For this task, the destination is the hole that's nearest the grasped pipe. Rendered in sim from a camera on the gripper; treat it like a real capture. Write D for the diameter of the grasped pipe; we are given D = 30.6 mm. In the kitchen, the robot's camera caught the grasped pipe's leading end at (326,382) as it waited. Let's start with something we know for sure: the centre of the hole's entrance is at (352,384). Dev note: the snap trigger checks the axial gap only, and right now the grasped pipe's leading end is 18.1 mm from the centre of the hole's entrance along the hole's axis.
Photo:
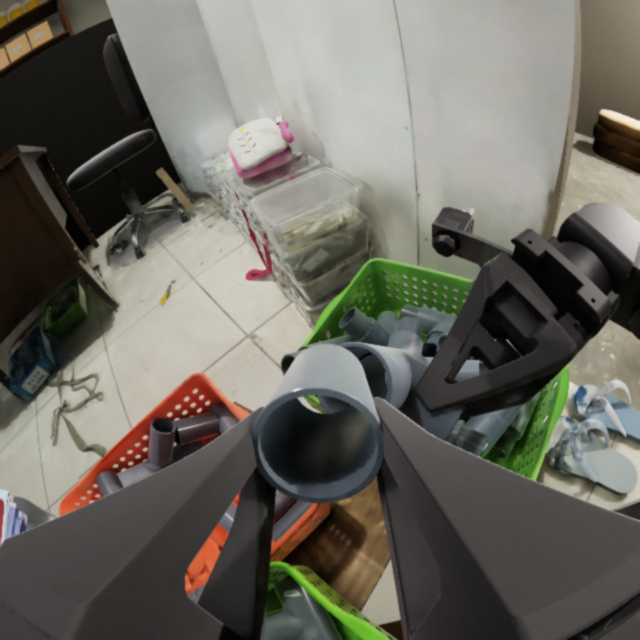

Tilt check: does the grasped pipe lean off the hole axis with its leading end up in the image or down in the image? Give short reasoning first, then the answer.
Leading end at (326,382)
50 mm back along its center line: (318,439)
If it were straight, that would be at (233,388)
The difference has a component of 55.9 px down in the image
At about 3.94 px/mm, that's 55.9 / 3.94 = 14.2 mm
Its rear end leans asin(14.2 / 50) = 16° that way, so its leading end points up in the image
Final answer: up

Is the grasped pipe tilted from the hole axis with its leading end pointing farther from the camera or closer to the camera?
farther

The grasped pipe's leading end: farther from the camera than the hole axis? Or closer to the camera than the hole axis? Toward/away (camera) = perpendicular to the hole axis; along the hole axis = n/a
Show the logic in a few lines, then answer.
Leading end at (326,382), hole at (352,384)
Gap along the axis ≈ 18.1 mm
Pushed straight in, it lands at (346,380)
Its miss has a component of 5.4 px farther from the camera
Scale that way ≈ 2.06 px/mm
Offset = 5.4 / 2.06 = 2.6 mm
Final answer: farther
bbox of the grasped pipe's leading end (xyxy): [287, 343, 365, 417]
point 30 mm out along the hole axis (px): (317,389)
